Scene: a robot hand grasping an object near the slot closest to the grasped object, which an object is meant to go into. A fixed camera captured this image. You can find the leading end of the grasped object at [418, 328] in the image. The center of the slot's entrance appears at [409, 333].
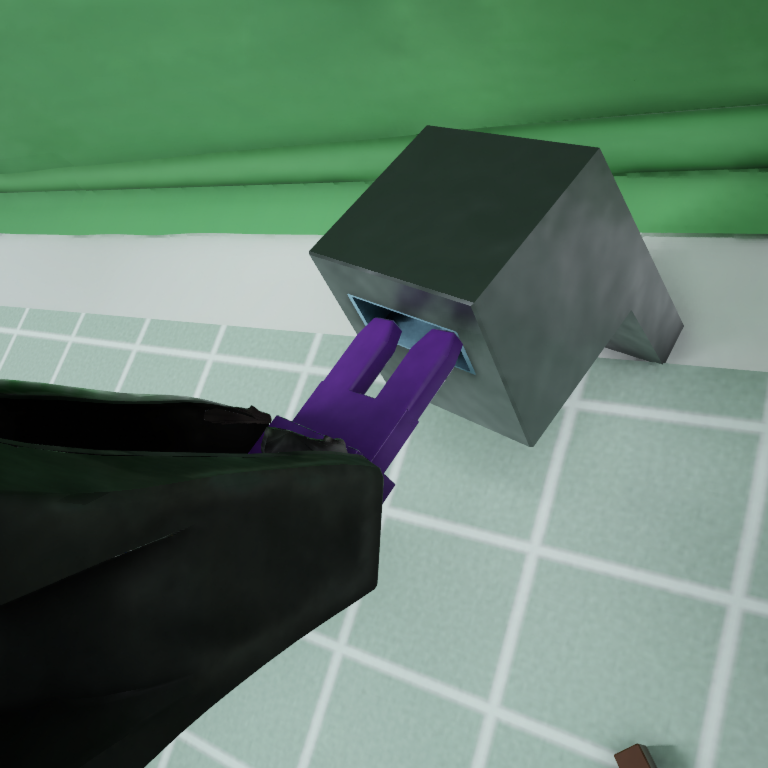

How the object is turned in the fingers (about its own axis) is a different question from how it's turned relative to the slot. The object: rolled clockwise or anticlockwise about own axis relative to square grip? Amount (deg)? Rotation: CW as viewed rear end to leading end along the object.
2° anticlockwise
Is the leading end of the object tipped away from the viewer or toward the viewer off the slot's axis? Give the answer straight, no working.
toward
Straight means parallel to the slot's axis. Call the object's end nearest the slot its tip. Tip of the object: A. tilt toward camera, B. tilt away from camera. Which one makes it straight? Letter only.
B
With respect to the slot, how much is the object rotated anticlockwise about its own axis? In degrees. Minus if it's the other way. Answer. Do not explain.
+12
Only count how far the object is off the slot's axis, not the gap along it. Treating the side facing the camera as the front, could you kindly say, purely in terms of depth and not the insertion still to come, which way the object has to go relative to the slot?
Toward the back
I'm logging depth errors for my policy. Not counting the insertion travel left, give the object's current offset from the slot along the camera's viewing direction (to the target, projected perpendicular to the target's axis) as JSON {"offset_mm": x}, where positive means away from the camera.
{"offset_mm": -9.7}
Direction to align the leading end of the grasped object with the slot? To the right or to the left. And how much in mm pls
0.7 mm left
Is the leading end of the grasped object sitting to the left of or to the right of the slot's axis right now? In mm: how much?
0.7 mm right
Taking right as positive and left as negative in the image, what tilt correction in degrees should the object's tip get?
4°
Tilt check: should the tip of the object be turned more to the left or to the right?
right
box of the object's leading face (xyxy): [373, 314, 468, 344]
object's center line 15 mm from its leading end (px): [372, 393]
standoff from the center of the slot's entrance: 2.2 mm
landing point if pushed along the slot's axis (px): [425, 319]
